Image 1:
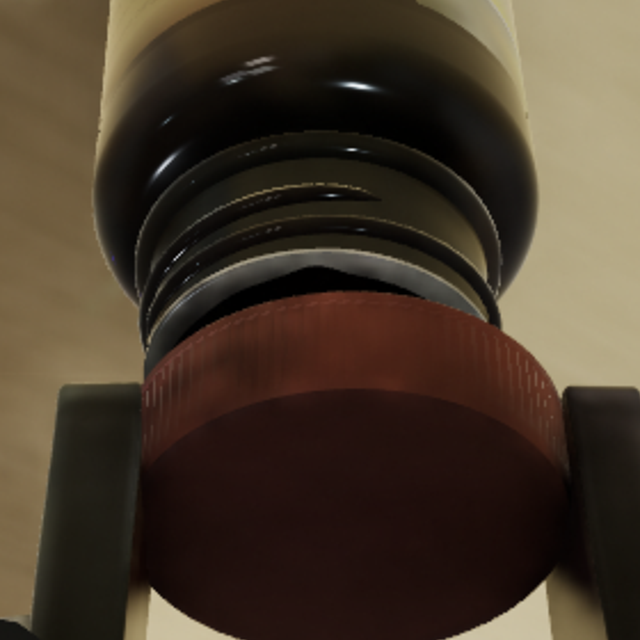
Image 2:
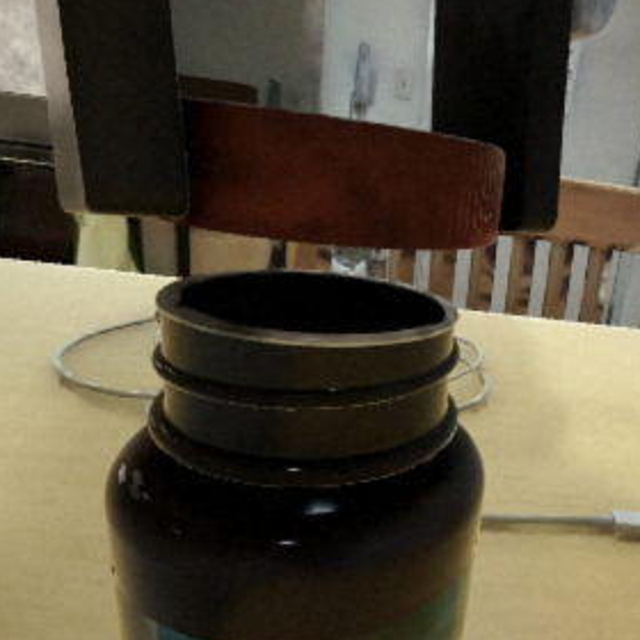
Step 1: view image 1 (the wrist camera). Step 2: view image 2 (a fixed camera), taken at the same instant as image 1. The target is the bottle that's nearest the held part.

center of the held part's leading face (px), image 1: [346, 443]
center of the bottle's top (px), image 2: [319, 296]
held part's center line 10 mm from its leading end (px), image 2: [334, 133]

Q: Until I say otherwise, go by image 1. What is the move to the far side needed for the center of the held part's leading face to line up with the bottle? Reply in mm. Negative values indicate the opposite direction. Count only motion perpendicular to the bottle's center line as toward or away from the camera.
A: 2

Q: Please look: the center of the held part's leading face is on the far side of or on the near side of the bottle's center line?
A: near side

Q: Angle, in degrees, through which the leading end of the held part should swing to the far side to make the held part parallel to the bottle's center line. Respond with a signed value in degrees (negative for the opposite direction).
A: 0

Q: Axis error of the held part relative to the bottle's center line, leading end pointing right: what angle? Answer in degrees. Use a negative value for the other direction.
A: 0
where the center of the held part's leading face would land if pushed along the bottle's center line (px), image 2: [329, 293]
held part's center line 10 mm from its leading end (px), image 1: [349, 528]

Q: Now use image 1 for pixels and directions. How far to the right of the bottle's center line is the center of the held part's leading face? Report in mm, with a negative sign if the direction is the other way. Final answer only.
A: 2

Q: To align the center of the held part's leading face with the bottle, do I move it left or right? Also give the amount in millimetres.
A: 2 mm left
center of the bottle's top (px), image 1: [322, 381]
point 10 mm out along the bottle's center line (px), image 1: [324, 461]
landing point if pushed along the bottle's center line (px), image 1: [343, 370]
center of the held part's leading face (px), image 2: [332, 220]
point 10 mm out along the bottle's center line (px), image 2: [321, 214]

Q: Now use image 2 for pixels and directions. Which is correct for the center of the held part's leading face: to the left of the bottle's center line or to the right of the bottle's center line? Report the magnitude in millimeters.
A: 1 mm right

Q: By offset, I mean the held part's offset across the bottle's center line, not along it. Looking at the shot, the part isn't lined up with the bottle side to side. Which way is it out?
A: Right
